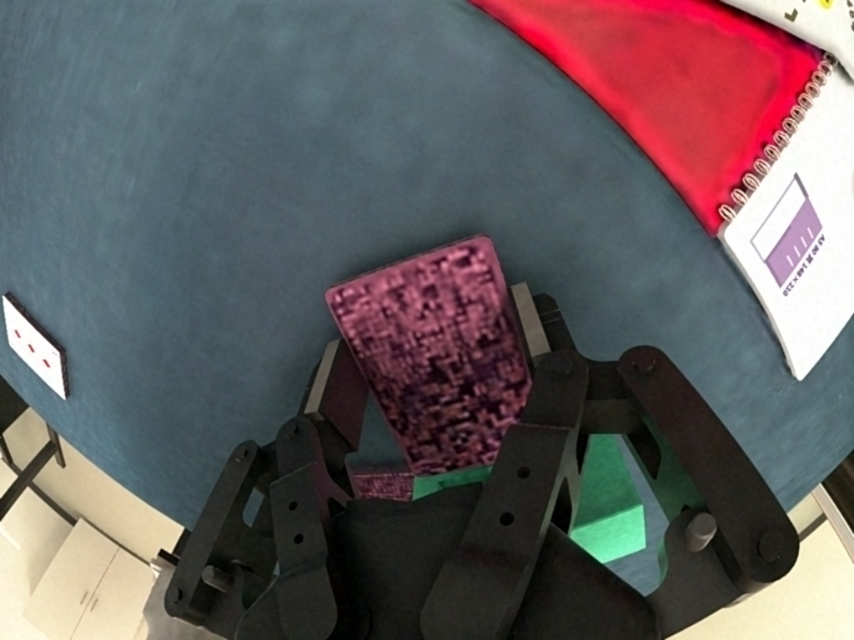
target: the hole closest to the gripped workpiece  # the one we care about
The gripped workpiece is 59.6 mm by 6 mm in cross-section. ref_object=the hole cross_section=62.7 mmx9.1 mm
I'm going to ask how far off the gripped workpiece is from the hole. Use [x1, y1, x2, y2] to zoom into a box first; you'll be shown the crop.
[300, 250, 640, 590]
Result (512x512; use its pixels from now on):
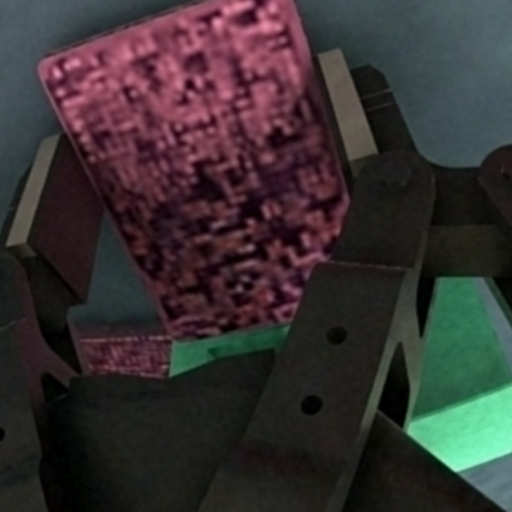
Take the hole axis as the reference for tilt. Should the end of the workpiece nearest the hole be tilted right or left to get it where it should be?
right
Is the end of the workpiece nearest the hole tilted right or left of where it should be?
left
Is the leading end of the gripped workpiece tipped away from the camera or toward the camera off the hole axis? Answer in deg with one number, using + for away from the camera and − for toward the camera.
-3
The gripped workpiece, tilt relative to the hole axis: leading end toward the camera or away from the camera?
toward
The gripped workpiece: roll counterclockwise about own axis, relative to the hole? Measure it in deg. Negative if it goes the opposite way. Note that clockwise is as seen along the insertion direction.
-1
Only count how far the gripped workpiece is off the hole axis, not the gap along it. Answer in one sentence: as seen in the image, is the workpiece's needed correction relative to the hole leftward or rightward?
Its needed correction is rightward.
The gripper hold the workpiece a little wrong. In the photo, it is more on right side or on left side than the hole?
Left side
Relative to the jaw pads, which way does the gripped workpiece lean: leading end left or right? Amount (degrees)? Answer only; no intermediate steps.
0 degrees
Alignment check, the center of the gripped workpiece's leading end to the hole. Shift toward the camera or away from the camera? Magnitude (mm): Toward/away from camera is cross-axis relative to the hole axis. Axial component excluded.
away, 0.7 mm
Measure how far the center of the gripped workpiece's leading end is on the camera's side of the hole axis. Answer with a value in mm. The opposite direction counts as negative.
+0.7
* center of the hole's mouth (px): [302, 333]
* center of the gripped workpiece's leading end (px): [274, 318]
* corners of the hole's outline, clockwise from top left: [207, 349], [399, 289], [406, 311], [205, 371]
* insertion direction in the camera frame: [0.44, 0.81, 0.38]
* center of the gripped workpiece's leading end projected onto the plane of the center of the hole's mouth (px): [289, 343]
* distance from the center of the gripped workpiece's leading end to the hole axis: 4.8 mm
